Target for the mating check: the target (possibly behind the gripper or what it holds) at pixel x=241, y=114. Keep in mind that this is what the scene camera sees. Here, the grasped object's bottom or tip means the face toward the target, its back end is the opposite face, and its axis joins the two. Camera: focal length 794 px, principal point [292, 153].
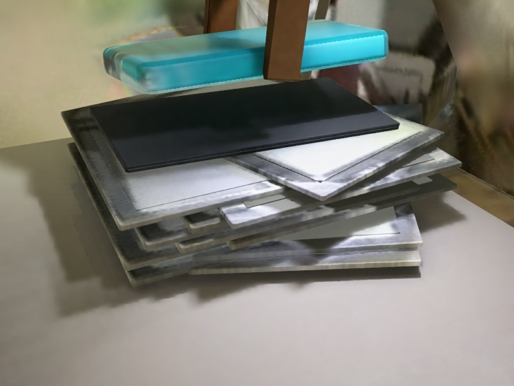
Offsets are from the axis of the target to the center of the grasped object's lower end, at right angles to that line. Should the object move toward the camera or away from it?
toward
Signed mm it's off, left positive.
-2.5 mm
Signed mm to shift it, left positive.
2.5 mm
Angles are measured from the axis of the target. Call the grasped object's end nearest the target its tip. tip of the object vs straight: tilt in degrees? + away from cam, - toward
-8°
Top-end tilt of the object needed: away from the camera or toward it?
The top end needs tilting 8° toward the camera.
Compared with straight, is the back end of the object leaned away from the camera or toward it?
Away from the camera
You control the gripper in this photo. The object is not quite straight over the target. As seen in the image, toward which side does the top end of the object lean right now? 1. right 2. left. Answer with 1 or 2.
2
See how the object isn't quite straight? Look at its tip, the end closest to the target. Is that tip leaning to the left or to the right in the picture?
Right
